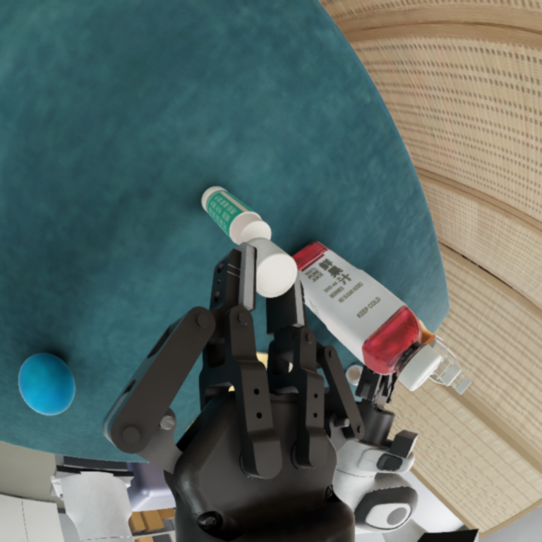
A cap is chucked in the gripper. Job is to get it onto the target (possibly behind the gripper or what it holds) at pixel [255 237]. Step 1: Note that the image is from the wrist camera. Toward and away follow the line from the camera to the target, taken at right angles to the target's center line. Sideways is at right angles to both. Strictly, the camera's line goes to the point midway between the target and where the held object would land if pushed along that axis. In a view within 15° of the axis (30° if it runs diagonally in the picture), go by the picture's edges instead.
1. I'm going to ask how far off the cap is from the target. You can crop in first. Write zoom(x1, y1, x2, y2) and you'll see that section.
zoom(210, 210, 310, 310)
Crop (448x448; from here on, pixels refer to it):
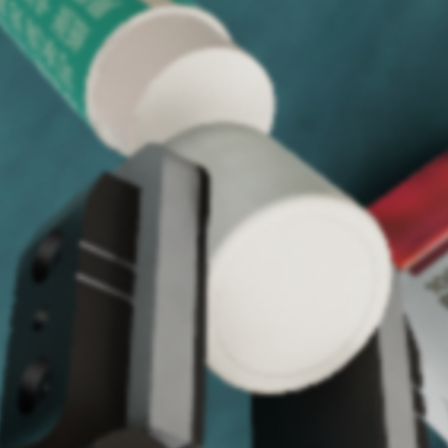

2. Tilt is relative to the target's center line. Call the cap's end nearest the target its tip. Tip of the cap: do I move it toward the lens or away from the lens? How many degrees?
Toward the lens, 7°

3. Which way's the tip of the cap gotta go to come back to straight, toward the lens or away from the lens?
Toward

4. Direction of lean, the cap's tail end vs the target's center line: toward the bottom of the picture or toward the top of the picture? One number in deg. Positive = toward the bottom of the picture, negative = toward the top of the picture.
-1

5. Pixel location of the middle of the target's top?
(205, 122)

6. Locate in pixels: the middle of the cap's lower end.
(211, 212)

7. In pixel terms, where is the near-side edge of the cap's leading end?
(149, 154)

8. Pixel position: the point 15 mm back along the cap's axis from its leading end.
(258, 259)

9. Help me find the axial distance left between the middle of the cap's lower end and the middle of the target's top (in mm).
12.4

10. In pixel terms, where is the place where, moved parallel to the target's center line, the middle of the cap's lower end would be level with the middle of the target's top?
(171, 171)
